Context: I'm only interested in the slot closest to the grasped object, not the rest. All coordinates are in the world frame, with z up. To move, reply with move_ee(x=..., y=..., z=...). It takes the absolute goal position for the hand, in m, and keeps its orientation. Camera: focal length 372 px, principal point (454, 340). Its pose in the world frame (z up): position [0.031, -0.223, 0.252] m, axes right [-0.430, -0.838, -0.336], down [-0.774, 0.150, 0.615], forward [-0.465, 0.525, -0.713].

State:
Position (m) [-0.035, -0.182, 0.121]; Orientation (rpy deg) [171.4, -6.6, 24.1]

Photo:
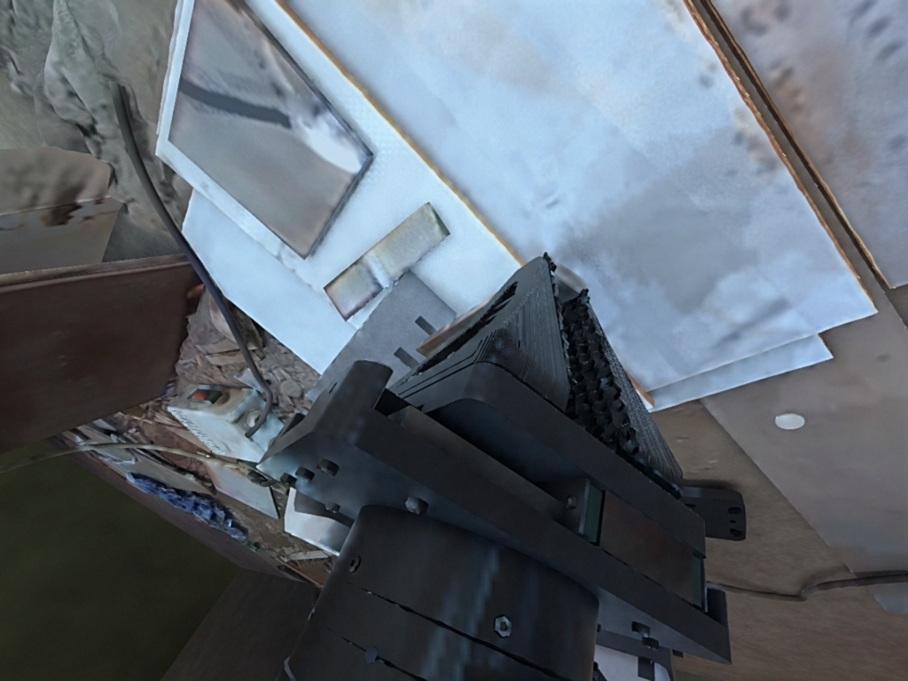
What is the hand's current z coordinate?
0.121 m
